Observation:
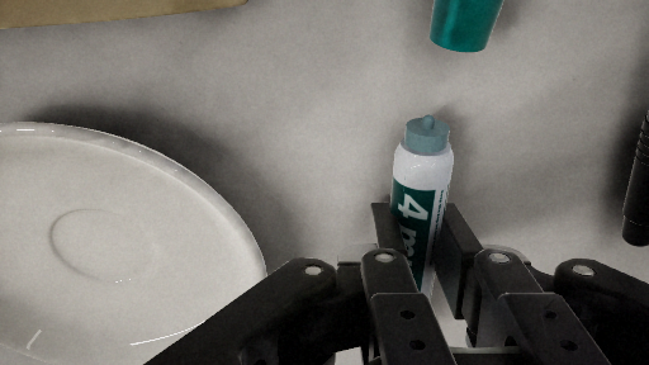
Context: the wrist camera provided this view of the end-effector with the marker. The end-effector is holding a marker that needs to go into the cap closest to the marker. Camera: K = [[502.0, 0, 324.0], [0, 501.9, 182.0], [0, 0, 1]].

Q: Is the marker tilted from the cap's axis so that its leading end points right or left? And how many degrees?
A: Left, 6.1°
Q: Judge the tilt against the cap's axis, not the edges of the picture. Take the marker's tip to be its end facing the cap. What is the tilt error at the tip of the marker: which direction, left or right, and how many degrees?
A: Left, 6.1°
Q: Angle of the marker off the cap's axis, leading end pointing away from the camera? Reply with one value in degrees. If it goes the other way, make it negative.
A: 4.5
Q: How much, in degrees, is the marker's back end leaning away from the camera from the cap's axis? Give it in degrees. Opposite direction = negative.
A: -4.5
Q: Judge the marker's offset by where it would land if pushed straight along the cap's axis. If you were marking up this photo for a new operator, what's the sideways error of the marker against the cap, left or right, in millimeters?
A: Left, 2.4 mm
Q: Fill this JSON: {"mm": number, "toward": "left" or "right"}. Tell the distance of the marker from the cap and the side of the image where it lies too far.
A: {"mm": 2.4, "toward": "left"}
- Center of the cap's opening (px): (457, 40)
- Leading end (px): (429, 115)
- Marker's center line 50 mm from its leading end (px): (411, 250)
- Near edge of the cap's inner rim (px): (455, 50)
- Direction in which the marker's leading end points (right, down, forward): [0.01, -0.85, -0.53]
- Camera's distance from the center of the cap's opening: 13.8 cm
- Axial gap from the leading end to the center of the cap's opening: 22.6 mm
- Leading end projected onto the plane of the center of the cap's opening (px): (448, 39)
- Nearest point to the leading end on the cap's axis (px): (437, 116)
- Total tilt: 7.6°
